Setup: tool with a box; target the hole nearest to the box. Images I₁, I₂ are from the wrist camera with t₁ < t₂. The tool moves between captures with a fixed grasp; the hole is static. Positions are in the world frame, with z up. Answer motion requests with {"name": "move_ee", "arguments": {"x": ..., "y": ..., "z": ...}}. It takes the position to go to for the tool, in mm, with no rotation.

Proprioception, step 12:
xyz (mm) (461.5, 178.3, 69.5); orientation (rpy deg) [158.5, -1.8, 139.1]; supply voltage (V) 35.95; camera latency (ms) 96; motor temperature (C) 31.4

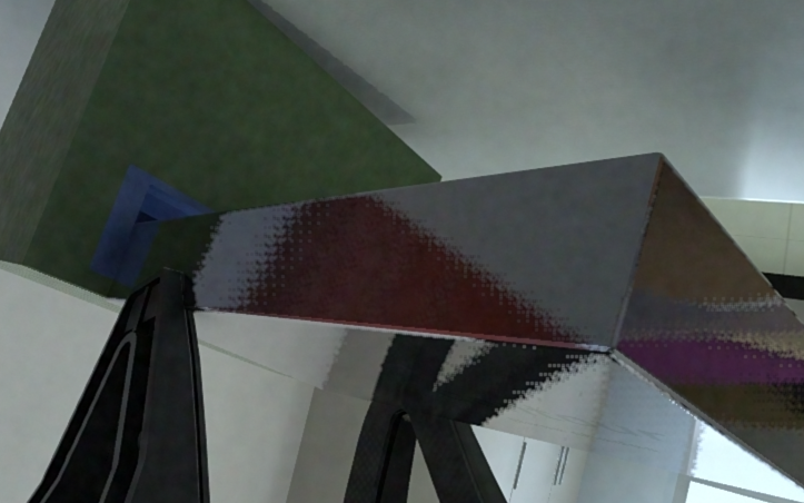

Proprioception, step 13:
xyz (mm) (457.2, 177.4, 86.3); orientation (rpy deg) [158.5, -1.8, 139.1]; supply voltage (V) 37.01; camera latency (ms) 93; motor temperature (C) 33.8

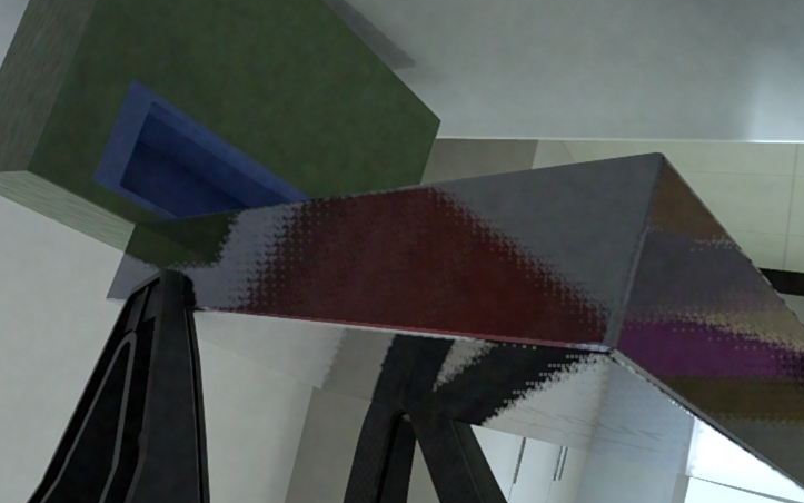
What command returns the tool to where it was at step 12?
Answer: {"name": "move_ee", "arguments": {"x": 461.5, "y": 178.3, "z": 69.5}}
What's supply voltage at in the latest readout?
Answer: 37.01 V
